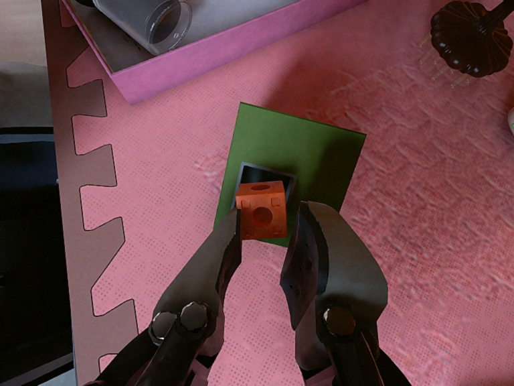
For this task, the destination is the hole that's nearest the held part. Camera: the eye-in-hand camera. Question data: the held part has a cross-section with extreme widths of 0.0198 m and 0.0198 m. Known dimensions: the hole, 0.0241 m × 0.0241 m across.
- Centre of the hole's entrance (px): (262, 195)
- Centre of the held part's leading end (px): (262, 202)
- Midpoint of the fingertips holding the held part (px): (265, 210)
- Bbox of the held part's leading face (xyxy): [240, 180, 284, 222]
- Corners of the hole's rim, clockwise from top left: (243, 164), (294, 177), (280, 224), (232, 212)
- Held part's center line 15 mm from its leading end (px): (262, 212)
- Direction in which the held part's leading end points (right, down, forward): [0.04, -0.27, 0.96]
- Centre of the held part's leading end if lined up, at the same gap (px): (262, 195)
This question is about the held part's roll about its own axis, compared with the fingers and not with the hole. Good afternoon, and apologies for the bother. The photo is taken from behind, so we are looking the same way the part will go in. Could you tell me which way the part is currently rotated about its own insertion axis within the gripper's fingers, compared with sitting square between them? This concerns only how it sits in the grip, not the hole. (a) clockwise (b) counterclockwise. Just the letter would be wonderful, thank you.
b
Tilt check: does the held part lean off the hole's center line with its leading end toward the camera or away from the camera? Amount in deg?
Toward, 1°
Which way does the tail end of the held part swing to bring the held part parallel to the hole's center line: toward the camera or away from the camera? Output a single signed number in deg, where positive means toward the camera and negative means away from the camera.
1
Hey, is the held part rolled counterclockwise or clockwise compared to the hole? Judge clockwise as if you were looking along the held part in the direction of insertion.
Counterclockwise
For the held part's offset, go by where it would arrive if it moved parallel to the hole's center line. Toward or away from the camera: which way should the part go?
Toward the camera
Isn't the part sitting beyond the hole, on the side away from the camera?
Yes
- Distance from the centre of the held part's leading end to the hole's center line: 3 mm
